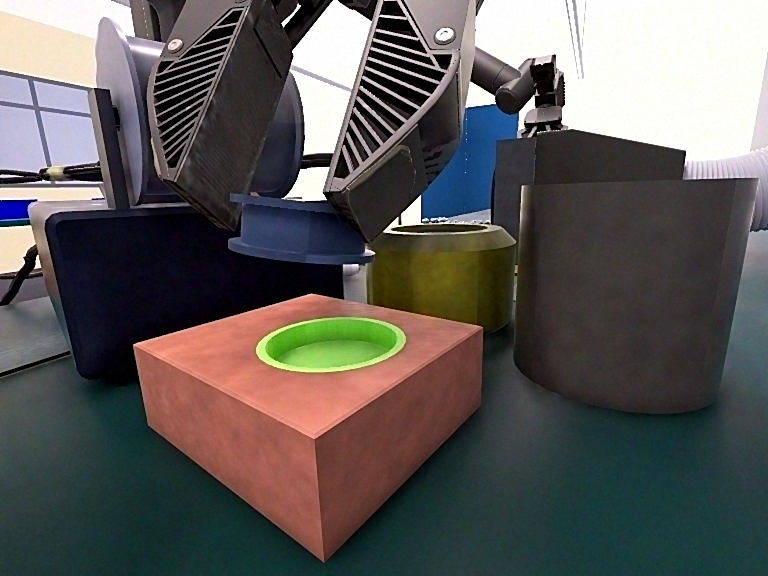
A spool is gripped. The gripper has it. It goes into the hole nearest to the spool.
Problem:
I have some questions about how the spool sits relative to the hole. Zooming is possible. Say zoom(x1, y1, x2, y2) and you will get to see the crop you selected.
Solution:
zoom(130, 130, 480, 480)
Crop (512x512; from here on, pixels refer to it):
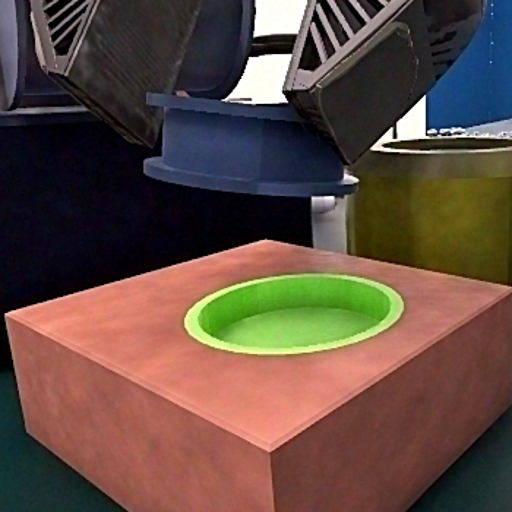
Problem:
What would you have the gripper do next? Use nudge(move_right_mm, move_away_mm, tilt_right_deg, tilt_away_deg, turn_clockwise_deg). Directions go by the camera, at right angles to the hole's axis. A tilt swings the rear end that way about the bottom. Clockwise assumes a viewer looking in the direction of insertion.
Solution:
nudge(6.8, 10.3, -8, -1, 0)
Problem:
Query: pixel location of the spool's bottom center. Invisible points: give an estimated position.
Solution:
[254, 179]
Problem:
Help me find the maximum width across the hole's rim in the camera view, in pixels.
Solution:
194 px
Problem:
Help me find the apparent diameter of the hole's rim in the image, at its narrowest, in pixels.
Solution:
69 px
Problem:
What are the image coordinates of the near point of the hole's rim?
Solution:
[302, 346]
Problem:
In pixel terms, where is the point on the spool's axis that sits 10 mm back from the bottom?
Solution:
[258, 127]
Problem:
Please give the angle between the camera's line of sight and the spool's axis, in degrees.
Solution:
83 degrees
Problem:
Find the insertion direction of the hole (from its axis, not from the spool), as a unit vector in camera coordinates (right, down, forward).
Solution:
[0.03, 0.97, 0.24]
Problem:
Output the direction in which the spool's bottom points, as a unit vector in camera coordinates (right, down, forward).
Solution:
[-0.11, 0.98, 0.19]
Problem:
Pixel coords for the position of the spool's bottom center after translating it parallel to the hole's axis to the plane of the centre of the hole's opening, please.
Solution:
[266, 327]
